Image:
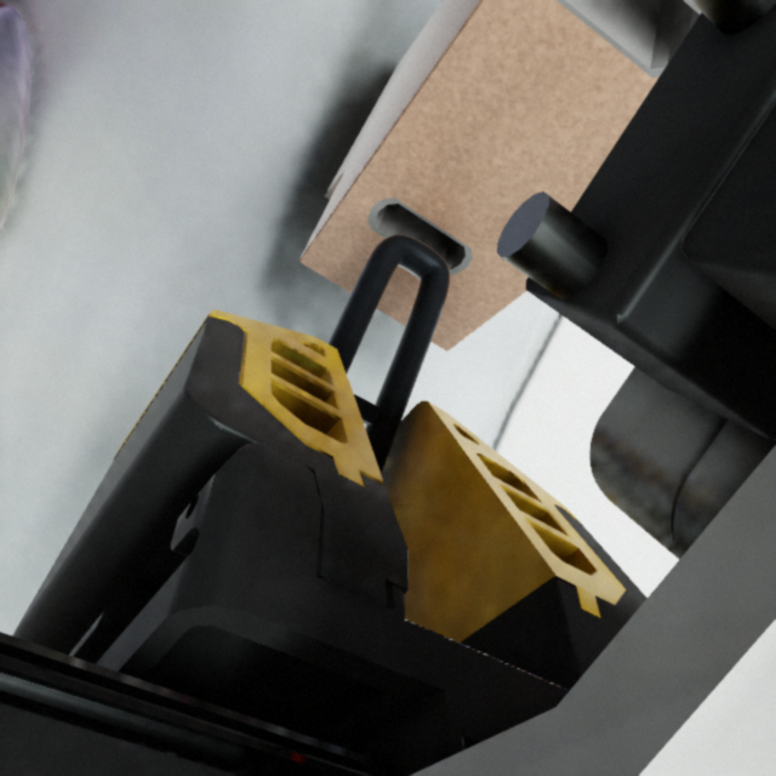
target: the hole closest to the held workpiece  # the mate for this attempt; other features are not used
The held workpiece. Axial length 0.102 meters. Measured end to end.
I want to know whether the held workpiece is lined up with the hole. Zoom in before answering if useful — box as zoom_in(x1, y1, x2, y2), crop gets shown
zoom_in(230, 100, 560, 430)
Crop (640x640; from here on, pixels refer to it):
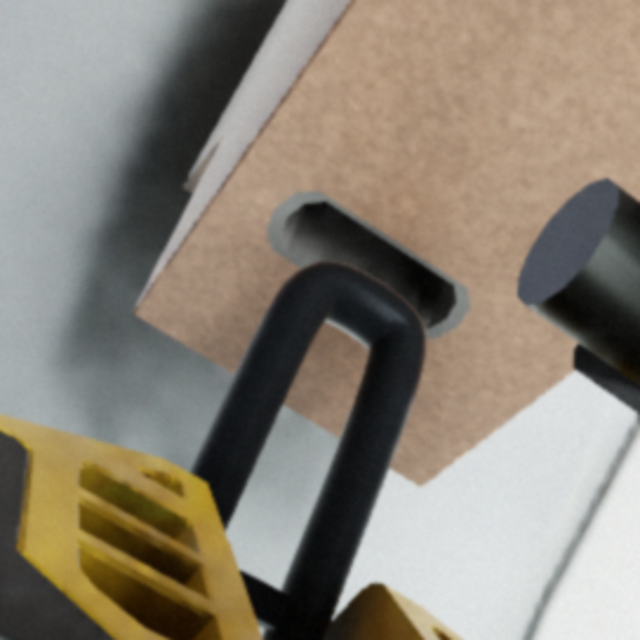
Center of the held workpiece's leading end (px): (369, 283)
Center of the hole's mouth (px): (368, 268)
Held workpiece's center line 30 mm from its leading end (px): (276, 505)
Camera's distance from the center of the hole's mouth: 16.4 cm
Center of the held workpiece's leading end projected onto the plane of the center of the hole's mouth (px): (378, 261)
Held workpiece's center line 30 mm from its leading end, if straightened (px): (292, 480)
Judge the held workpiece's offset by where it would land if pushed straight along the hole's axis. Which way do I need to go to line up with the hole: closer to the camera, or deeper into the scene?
Deeper into the scene.
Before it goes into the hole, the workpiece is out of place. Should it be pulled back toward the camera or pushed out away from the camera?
Pushed out
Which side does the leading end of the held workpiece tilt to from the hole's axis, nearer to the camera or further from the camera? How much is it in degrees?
Nearer, 13°
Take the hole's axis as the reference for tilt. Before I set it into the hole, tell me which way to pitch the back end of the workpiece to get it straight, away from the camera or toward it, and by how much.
Toward the camera by 13°
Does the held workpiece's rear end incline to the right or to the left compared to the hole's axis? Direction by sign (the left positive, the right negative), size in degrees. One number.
1
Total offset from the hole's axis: 2.0 mm
